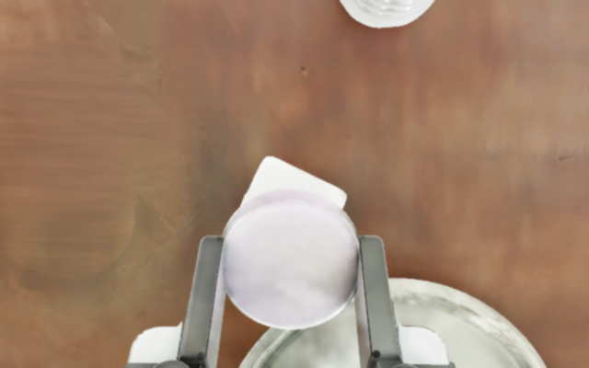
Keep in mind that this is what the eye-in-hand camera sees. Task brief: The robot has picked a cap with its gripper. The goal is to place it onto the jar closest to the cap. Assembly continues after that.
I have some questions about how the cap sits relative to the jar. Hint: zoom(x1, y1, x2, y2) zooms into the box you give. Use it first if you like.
zoom(170, 90, 440, 360)
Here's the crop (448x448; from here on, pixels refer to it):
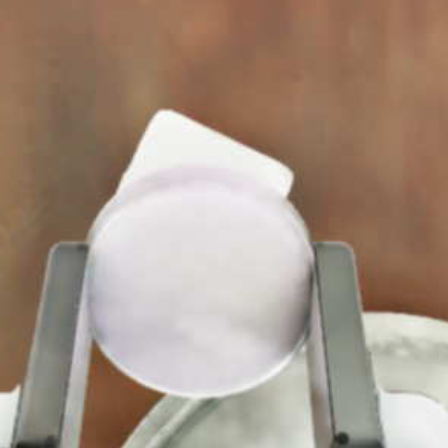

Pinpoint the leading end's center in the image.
x=199, y=272

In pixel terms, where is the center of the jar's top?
x=194, y=215

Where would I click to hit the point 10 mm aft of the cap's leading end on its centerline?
x=200, y=295

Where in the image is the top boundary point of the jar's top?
x=194, y=133

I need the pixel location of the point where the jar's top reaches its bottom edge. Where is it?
x=194, y=298

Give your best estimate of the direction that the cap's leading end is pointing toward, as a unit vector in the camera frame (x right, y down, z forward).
[-0.02, -0.27, 0.96]

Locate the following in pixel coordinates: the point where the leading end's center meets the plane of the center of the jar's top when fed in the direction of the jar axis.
x=198, y=249

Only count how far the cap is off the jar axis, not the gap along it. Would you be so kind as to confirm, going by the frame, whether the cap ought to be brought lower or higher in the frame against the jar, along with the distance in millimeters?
Higher, 8 mm

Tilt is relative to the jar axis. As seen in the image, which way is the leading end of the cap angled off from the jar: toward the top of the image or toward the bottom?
top

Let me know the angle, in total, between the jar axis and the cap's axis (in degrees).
16
